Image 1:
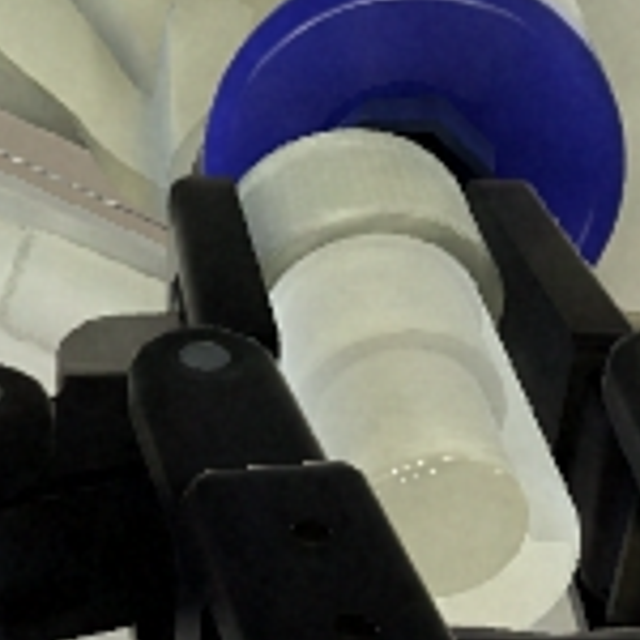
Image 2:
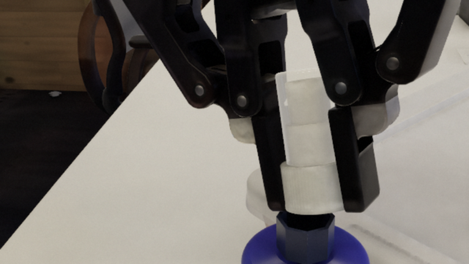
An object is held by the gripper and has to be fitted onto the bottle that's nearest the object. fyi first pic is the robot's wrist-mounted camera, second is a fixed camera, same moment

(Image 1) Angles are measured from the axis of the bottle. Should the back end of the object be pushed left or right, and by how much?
Left, 17°
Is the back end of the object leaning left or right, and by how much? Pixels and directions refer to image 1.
Right, 17°
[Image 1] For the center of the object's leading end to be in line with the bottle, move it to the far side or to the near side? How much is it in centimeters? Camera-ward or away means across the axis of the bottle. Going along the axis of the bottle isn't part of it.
near side, 0.4 cm
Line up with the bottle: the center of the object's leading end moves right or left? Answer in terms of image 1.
right
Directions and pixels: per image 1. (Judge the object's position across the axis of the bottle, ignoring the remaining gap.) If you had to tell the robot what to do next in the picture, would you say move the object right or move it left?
I'd say move it right.
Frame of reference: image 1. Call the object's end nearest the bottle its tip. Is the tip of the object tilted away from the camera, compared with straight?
No
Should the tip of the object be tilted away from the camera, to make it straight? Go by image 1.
Yes
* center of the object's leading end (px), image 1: (340, 243)
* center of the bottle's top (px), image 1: (398, 211)
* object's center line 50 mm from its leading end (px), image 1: (444, 555)
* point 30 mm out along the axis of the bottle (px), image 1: (382, 293)
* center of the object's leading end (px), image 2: (322, 204)
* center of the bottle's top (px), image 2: (305, 216)
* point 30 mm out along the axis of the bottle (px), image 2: (306, 146)
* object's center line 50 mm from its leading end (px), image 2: (304, 72)
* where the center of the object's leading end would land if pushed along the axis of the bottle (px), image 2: (322, 216)
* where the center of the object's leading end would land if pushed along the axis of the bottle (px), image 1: (344, 229)
